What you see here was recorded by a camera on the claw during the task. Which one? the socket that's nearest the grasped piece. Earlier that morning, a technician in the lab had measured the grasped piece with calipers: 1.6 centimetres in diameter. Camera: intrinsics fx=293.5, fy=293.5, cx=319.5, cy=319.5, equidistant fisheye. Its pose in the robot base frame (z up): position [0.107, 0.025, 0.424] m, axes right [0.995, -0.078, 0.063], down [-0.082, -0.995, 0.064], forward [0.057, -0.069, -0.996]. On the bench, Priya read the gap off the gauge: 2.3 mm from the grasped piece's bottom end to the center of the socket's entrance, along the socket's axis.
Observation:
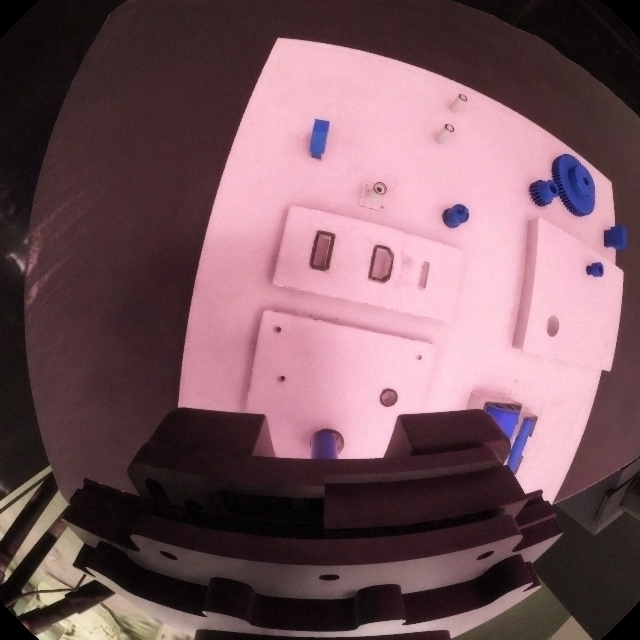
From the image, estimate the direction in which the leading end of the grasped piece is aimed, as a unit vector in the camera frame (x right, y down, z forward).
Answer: [0.01, -0.09, 1.00]

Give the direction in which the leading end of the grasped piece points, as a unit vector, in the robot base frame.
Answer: [0.07, 0.02, -1.00]

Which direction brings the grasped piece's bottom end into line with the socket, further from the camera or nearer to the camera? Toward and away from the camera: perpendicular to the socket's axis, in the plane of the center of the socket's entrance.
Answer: further

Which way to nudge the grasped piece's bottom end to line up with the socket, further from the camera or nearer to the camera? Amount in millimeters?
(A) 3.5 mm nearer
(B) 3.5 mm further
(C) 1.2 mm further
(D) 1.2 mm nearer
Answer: B

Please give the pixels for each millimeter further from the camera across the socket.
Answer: 1.3

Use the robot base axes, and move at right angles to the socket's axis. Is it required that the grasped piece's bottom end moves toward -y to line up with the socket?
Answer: yes

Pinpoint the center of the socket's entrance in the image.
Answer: (327, 443)

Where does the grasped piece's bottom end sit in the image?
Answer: (323, 441)

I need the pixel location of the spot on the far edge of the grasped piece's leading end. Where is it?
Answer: (325, 451)

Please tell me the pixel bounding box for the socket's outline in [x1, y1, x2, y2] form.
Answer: [314, 432, 340, 454]

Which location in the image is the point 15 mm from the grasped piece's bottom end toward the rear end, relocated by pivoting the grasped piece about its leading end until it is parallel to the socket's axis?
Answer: (325, 452)

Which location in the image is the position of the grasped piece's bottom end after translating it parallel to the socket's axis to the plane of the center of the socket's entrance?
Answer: (323, 439)

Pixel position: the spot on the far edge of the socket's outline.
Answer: (329, 454)

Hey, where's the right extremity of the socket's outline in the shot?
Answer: (340, 441)

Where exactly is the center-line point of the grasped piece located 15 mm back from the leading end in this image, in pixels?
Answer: (323, 453)
